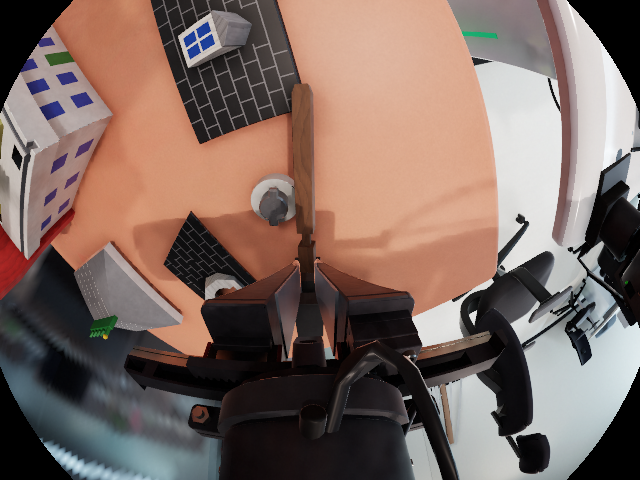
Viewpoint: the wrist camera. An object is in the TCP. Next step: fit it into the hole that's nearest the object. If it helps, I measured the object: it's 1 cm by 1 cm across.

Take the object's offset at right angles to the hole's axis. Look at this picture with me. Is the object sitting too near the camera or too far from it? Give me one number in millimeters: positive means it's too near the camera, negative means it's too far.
-3 mm

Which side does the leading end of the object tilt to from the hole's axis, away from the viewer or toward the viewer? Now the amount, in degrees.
Toward, 10 degrees

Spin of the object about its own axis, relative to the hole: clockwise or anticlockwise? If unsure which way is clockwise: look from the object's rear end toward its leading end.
Clockwise

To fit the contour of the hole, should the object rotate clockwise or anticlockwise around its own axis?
Anticlockwise

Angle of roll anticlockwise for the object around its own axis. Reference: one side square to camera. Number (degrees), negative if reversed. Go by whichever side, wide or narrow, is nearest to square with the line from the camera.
-12

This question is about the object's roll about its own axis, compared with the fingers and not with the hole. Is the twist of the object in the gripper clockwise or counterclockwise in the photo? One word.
clockwise

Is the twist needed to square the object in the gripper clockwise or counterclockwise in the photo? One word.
counterclockwise
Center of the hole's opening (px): (308, 286)
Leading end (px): (307, 268)
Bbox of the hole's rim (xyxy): [301, 280, 316, 292]
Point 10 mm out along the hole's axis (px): (308, 277)
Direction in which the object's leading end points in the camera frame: [0.01, 0.88, 0.47]
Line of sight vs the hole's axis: 41 degrees
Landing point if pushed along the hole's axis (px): (308, 283)
